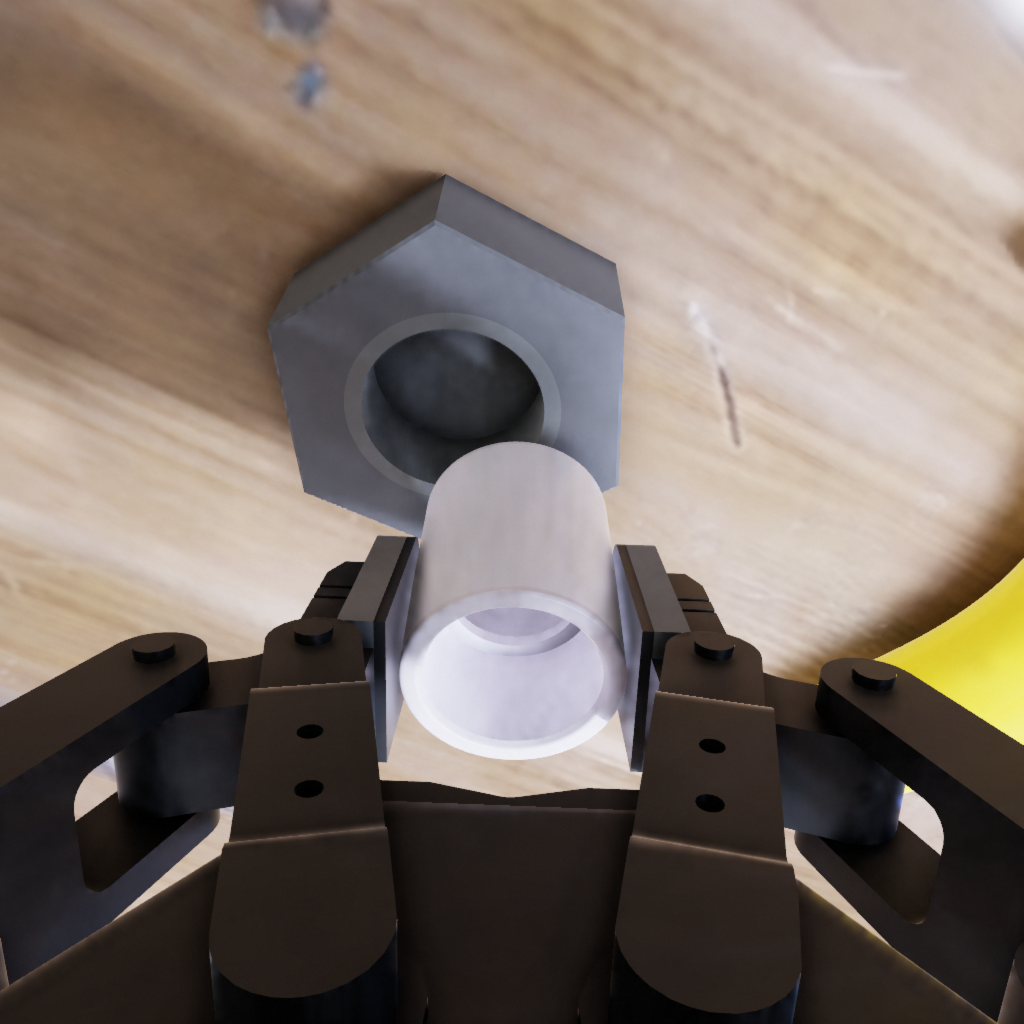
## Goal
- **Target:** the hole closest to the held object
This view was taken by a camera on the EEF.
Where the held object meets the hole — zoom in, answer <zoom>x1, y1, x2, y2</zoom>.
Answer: <zoom>270, 190, 850, 770</zoom>
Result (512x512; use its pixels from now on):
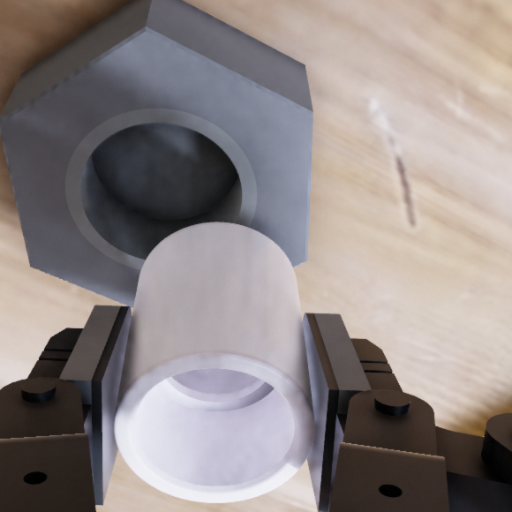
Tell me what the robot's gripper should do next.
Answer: Swing the held object's back end 5.0° further from the camera, pivoting on its leading end. Shift the held object 14 mm to the left and 14 mm nearer to the camera. Then slide it straight in.
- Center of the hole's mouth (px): (161, 196)
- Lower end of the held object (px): (217, 290)
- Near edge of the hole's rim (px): (164, 123)
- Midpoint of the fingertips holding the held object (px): (215, 367)
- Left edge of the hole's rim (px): (80, 190)
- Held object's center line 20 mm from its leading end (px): (216, 348)
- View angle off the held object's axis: 33.4°
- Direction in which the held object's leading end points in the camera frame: [0.02, -0.54, 0.84]
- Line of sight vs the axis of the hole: 32.1°
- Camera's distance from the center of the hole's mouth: 17.5 cm
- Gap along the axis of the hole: 14 mm
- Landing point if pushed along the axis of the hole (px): (218, 252)
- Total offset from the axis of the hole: 19 mm
